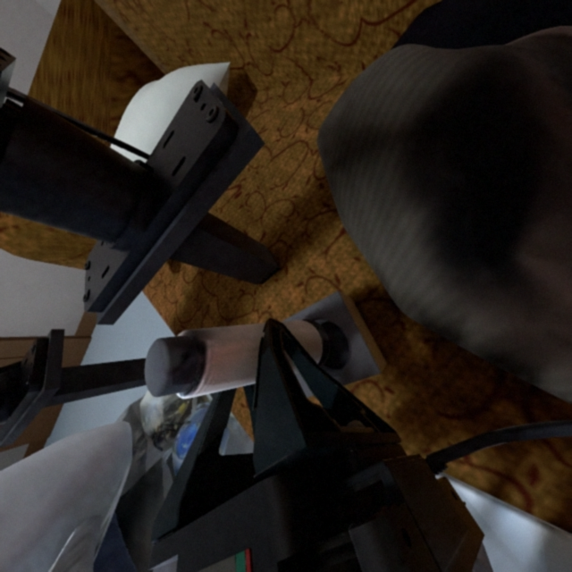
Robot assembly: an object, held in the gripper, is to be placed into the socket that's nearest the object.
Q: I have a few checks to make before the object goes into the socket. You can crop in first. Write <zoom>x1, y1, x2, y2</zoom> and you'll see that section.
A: <zoom>100, 210, 440, 550</zoom>
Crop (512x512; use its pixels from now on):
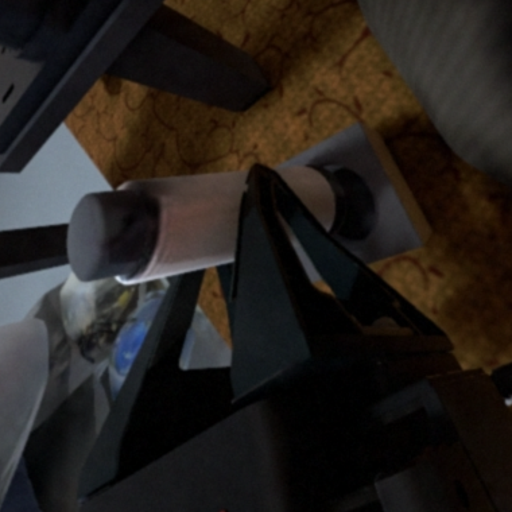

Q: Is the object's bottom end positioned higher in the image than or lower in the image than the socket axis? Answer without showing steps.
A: Higher

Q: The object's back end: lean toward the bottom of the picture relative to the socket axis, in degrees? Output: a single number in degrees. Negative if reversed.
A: 0

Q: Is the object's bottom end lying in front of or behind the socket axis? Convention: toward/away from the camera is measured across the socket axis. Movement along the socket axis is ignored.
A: Behind

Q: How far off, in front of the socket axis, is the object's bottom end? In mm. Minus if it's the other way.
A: -13.6

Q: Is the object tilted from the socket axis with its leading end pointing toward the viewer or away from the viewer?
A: Toward

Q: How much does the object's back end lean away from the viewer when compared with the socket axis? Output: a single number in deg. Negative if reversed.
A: 4
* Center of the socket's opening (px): (333, 206)
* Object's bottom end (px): (310, 202)
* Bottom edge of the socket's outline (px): (343, 250)
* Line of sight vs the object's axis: 30°
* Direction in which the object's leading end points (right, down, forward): [0.57, 0.16, 0.80]
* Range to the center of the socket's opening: 18.5 cm
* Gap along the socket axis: 2.1 mm
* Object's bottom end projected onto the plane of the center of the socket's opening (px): (311, 202)
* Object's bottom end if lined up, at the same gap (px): (332, 206)
